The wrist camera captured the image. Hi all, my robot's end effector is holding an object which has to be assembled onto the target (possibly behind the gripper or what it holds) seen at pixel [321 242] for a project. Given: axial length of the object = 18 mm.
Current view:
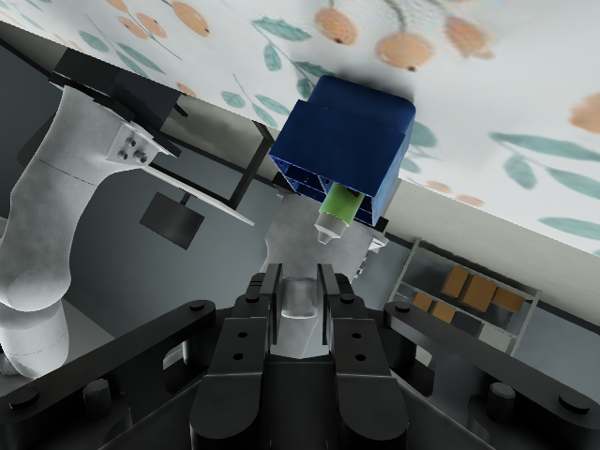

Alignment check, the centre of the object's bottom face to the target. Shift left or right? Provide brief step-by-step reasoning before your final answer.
Leading end at (299, 278), target at (321, 242)
Gap along the axis ≈ 21.4 mm
Pushed straight on, it lands at (319, 240)
Its miss has a component of 3.3 px left
Scale that way ≈ 1.95 px/mm
Offset = 3.3 / 1.95 = 1.7 mm
Answer: Right
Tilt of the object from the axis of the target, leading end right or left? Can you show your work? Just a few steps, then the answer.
Leading end at (299, 278)
10 mm back along its center line: (299, 298)
If it were straight, that would be at (290, 296)
The difference has a component of 9.1 px right
At about 2.01 px/mm, that's 9.1 / 2.01 = 4.5 mm
Its rear end leans asin(4.5 / 10) = 27° that way, so its leading end points left
Answer: Left
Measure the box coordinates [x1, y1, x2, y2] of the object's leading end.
[282, 277, 317, 279]
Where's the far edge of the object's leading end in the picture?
(300, 277)
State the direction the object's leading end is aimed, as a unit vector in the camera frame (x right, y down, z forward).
[0.01, -0.99, 0.11]
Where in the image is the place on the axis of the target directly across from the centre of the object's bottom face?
(302, 279)
